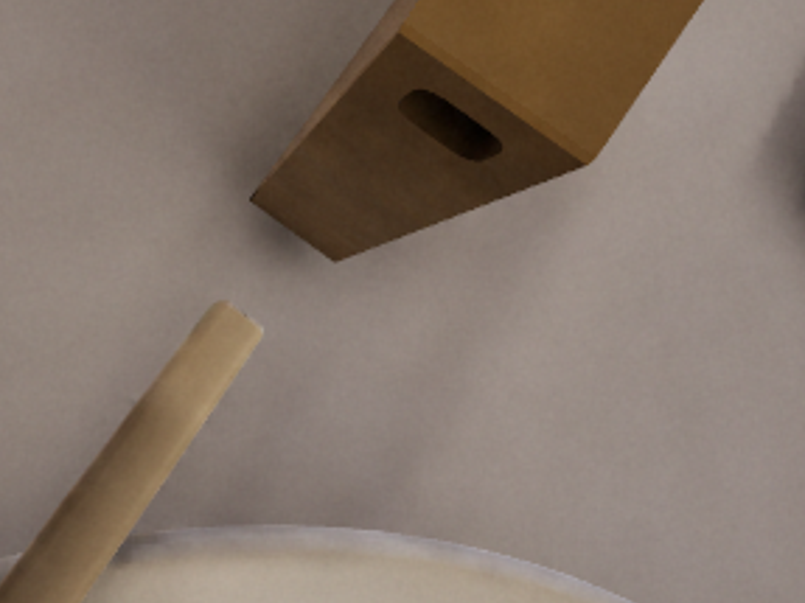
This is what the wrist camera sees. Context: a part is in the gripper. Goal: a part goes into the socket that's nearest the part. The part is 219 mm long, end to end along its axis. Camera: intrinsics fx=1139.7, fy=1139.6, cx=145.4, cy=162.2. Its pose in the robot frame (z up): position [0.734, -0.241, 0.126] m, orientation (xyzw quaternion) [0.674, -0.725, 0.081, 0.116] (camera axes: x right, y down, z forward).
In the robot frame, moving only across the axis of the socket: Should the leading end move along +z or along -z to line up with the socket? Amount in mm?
+z, 3.6 mm
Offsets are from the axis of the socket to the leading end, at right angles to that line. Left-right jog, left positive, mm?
-3.7 mm
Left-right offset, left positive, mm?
3.7 mm
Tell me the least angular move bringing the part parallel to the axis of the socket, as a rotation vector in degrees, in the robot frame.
[-5, -6, 3]
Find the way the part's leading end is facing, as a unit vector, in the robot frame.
[0.70, -0.70, -0.13]
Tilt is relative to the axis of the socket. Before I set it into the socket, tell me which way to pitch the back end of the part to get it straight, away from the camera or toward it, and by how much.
Away from the camera by 8°
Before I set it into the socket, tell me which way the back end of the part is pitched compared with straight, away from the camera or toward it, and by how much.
Toward the camera by 8°
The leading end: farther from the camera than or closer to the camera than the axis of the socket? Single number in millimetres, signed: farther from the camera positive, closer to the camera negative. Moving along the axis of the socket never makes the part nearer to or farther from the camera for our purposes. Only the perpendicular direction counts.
2.3
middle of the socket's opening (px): x=448, y=126
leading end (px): x=237, y=317
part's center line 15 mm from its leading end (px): x=91, y=521
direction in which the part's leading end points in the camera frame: [0.59, -0.76, 0.28]
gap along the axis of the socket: 17.0 mm
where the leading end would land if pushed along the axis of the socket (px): x=392, y=102
